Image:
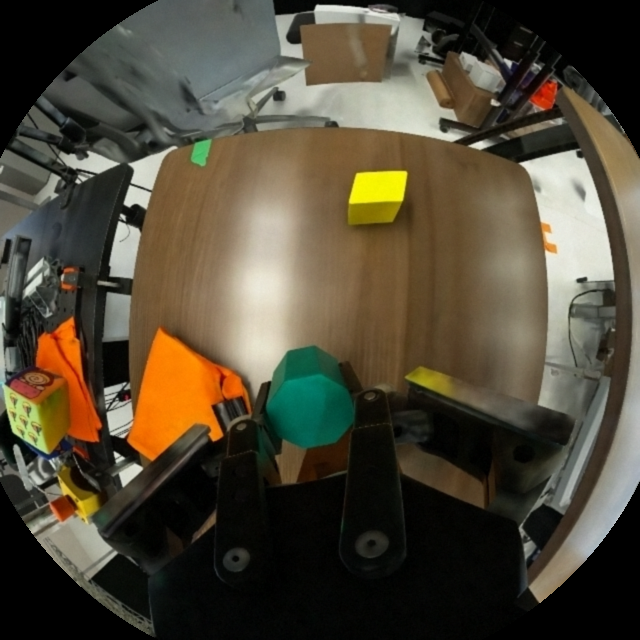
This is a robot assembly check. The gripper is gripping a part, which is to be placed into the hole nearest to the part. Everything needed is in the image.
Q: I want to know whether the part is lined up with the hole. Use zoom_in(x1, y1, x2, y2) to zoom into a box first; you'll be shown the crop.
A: zoom_in(220, 290, 470, 540)
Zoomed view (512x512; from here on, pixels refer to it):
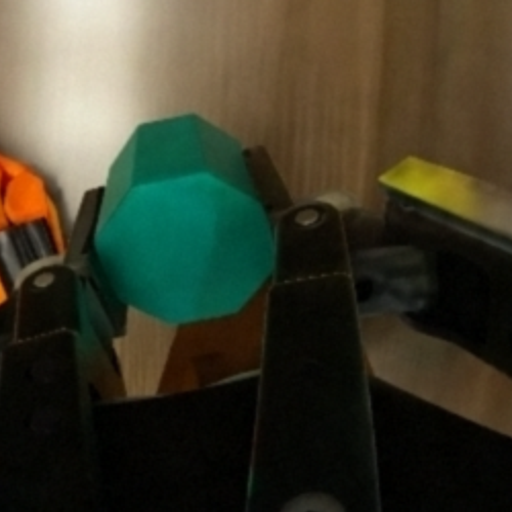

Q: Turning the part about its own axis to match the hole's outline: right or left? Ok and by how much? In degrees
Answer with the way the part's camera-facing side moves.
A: left, 8°

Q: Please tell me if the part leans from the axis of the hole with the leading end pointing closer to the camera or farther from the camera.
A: farther

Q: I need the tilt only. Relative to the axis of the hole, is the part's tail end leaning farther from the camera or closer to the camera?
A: closer

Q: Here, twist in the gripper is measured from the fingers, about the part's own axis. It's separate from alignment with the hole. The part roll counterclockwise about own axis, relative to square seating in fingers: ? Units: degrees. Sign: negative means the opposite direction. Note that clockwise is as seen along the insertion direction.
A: 1

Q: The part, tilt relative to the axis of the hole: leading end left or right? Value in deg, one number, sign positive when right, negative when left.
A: -2

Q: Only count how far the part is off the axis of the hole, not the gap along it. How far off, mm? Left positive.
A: 6 mm

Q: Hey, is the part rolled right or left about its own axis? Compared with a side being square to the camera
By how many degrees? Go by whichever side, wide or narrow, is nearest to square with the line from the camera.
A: left, 4°
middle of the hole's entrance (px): (251, 384)
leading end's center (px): (198, 272)
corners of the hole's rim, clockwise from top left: (190, 356), (315, 332), (332, 415), (169, 441)
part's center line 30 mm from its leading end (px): (173, 172)
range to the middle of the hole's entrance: 15.5 cm
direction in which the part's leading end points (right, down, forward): [0.19, 0.96, 0.22]
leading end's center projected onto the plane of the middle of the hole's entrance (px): (232, 388)
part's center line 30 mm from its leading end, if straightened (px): (169, 164)
